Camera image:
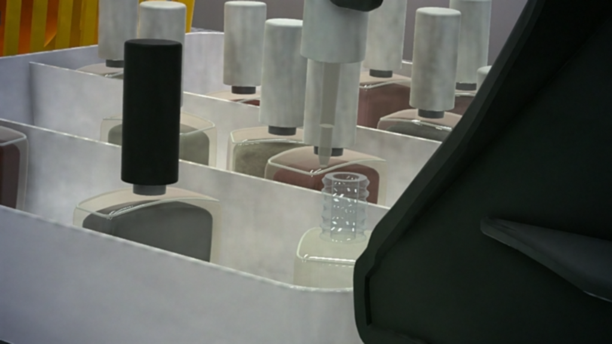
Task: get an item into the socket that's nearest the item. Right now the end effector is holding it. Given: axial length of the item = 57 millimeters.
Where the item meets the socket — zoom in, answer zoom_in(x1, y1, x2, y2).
zoom_in(240, 20, 440, 220)
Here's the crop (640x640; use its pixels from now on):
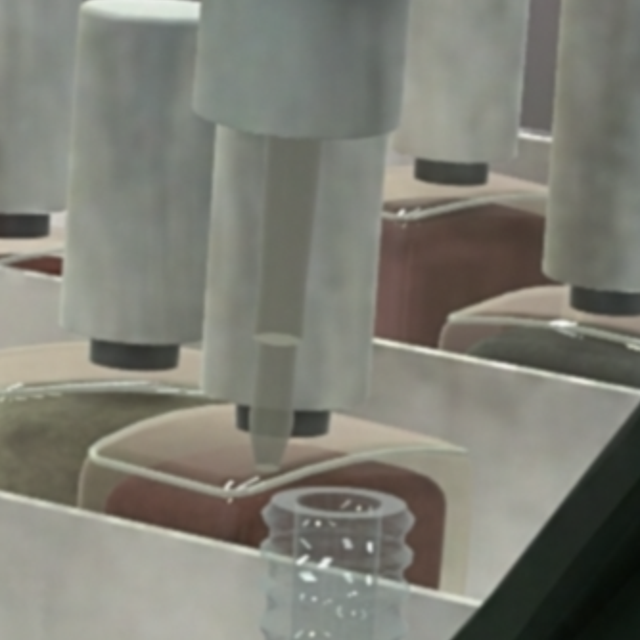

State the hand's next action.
Swing the item's rear end 2 degrees to the left and 3 degrees away from the viewer, pivoting on its lower end. Move the item 5.5 mm to the right and 2.6 mm away from the viewer. Then slide it straight in.

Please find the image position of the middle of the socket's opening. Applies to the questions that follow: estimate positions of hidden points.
(338, 502)

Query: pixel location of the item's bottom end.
(267, 468)

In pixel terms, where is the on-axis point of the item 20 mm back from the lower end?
(288, 209)

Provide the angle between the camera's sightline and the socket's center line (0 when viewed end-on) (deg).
77

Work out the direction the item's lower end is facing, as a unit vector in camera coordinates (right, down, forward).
[-0.08, 0.96, 0.28]

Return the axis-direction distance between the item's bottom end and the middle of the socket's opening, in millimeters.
3.0

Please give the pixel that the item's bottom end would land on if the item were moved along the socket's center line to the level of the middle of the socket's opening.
(265, 506)

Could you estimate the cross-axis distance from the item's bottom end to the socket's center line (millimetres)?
6.1
